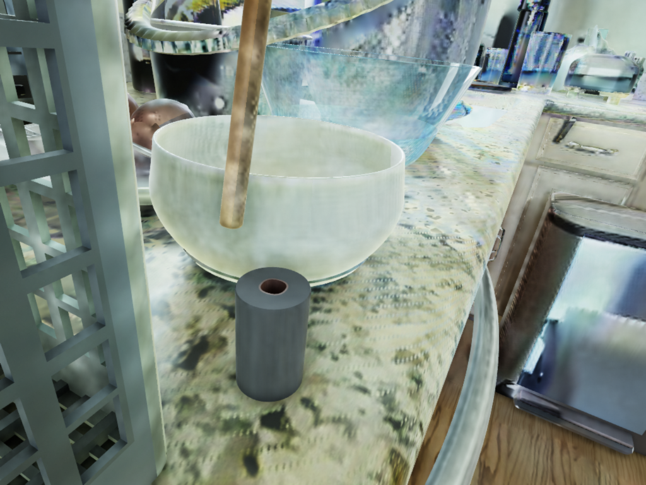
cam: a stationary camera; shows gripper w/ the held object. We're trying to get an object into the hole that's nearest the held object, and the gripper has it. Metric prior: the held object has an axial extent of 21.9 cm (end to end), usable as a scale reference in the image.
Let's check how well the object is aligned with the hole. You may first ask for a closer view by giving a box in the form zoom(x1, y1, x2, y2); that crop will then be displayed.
zoom(110, 110, 370, 370)
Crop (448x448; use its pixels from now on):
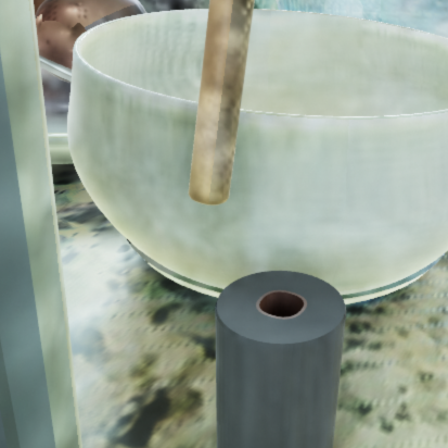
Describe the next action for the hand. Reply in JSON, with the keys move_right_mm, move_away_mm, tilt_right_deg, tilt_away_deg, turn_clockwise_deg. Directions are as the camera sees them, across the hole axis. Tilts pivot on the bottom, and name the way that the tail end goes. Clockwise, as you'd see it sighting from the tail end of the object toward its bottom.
{"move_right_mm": 11.0, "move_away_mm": 5.3, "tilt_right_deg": -7, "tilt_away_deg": -10, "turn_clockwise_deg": 0}
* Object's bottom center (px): (208, 201)
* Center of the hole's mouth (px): (281, 304)
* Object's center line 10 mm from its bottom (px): (216, 129)
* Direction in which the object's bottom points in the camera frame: [-0.18, 0.94, 0.27]
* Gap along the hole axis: 21 mm
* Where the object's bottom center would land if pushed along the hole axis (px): (209, 324)
